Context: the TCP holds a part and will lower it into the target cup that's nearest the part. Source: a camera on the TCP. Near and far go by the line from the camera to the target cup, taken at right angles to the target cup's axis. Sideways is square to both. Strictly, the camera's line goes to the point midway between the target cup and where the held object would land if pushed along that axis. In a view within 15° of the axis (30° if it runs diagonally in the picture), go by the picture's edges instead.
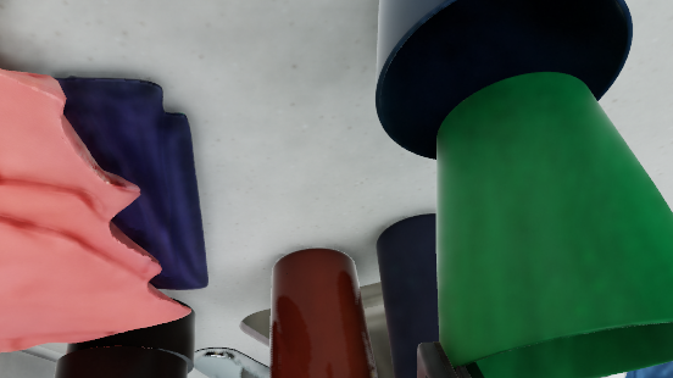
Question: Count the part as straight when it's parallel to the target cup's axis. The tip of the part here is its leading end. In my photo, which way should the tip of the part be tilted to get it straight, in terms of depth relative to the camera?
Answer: Away from the camera
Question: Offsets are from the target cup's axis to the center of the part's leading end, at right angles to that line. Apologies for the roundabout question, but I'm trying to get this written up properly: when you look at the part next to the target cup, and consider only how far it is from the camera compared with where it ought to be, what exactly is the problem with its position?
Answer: It's too far from the camera
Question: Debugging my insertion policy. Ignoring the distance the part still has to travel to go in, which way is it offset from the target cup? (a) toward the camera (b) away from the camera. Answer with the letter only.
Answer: b
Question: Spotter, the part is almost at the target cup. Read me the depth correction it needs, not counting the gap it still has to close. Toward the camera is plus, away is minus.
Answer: +16.2 mm
